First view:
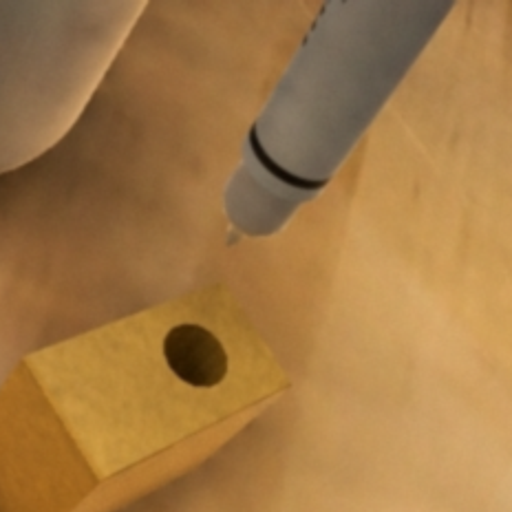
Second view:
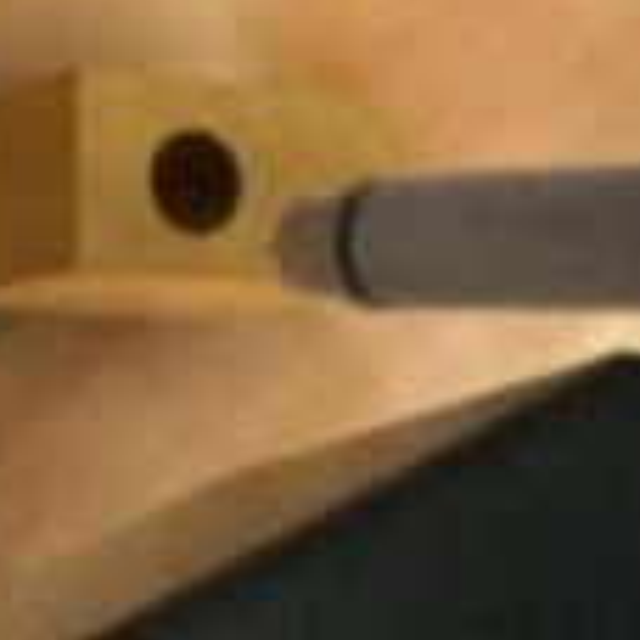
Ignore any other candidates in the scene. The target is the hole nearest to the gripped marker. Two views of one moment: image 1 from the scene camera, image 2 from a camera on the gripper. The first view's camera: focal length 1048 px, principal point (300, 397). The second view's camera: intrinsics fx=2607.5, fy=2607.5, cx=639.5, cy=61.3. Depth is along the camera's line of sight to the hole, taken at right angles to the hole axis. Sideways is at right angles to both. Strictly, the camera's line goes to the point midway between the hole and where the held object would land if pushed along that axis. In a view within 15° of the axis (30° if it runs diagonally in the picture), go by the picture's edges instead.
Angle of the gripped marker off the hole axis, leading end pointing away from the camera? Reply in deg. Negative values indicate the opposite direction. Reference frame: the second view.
-0.5

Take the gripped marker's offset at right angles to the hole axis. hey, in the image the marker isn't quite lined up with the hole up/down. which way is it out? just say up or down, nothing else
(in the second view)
down

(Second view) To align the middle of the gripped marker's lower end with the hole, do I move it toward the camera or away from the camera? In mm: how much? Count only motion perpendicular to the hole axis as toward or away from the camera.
Away, 4 mm

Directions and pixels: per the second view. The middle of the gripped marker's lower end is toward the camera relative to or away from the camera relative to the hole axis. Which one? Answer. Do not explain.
Toward

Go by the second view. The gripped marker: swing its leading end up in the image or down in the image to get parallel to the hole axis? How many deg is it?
Down, 5.0°

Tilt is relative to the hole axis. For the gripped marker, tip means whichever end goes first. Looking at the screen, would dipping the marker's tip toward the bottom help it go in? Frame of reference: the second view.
Yes
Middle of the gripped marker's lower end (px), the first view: (228, 244)
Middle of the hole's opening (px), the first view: (196, 355)
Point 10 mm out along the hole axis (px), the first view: (233, 317)
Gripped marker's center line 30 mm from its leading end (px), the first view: (349, 66)
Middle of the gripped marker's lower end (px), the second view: (262, 250)
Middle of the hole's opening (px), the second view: (195, 182)
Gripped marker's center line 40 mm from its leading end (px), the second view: (596, 232)
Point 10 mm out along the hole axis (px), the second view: (261, 166)
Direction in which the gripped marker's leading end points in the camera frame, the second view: [-0.69, 0.08, 0.71]
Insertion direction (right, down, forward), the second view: [-0.67, 0.17, 0.72]
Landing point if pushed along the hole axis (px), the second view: (170, 268)
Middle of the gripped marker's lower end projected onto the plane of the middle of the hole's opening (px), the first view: (178, 301)
